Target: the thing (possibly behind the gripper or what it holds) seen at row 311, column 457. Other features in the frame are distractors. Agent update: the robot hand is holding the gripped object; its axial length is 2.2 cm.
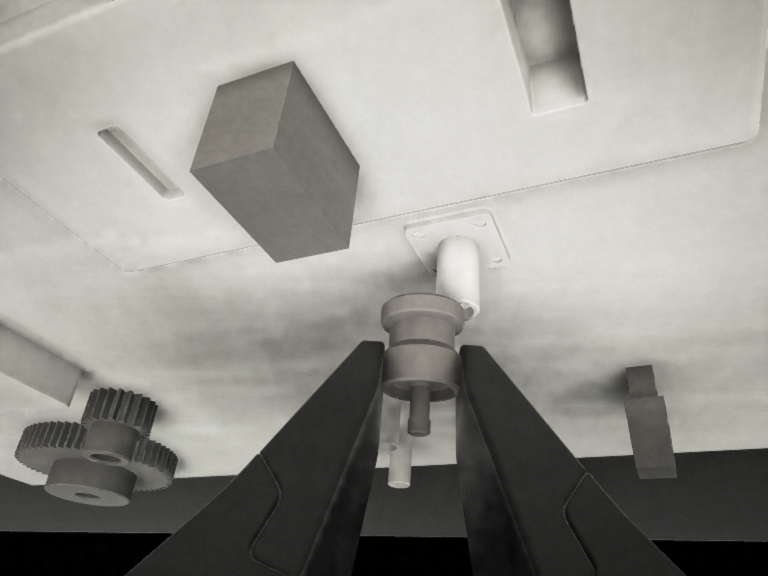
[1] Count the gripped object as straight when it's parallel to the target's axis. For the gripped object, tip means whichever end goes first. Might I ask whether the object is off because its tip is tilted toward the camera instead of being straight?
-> Yes
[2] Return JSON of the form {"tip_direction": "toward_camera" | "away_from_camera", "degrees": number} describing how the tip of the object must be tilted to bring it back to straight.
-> {"tip_direction": "away_from_camera", "degrees": 7}
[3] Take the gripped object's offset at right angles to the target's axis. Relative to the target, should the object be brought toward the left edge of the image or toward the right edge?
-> It should be brought toward the right edge.
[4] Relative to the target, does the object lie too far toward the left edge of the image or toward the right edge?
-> It lies too far toward the left edge.
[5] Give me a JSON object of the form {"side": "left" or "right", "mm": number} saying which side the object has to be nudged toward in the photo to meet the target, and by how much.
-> {"side": "right", "mm": 6}
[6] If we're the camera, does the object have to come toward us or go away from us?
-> away from us
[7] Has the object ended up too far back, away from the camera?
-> No
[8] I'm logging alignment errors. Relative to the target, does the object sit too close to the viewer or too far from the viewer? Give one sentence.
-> It sits too close to the viewer.
